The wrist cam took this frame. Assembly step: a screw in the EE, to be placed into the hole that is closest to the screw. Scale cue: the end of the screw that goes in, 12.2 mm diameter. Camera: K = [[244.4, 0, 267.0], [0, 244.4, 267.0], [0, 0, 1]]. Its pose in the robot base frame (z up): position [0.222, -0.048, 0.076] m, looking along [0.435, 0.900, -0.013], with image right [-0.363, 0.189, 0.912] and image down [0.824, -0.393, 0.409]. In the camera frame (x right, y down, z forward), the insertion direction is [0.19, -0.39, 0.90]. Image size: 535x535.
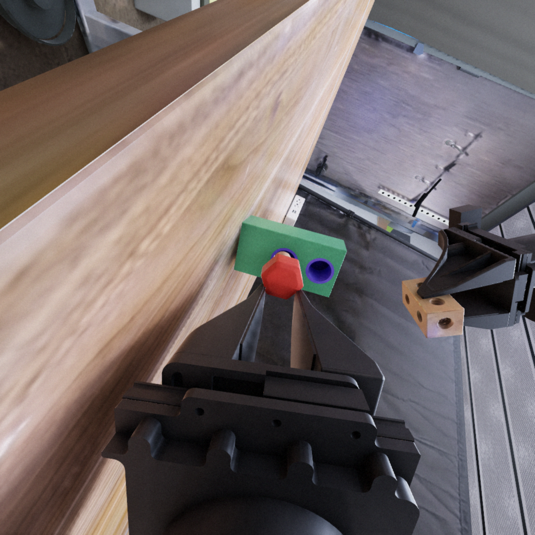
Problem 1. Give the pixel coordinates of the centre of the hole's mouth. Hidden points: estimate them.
(284, 261)

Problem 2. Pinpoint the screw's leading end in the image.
(282, 258)

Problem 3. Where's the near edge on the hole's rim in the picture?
(287, 251)

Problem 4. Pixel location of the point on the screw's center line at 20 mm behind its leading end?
(282, 271)

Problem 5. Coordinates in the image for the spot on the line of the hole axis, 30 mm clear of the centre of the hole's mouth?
(278, 278)

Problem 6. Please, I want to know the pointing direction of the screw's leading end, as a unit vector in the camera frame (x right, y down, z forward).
[0.06, -0.42, 0.90]

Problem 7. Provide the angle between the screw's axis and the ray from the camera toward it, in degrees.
23

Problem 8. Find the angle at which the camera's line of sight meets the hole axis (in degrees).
23

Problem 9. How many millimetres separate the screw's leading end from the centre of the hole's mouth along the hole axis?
7 mm

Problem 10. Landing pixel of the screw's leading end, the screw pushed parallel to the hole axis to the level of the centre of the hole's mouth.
(283, 255)

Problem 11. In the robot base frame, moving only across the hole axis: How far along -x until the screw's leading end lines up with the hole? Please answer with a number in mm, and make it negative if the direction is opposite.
-4

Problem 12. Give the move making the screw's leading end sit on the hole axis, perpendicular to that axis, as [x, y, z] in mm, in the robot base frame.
[4.1, 0.0, 2.1]

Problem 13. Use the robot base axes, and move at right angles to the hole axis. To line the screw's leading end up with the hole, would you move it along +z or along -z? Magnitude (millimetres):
2 mm +z

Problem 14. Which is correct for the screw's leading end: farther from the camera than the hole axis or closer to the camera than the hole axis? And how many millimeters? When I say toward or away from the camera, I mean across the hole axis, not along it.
4 mm closer

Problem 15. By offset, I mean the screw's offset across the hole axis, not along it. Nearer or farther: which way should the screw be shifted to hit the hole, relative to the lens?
Farther

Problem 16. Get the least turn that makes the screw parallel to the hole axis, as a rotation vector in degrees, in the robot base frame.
[8, 0, 1]

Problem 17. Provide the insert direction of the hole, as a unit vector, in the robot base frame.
[0.00, 1.00, 0.00]

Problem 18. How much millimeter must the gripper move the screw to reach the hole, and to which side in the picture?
2 mm to the right

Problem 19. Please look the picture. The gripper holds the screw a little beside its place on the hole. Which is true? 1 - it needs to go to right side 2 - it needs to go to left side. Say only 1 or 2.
1
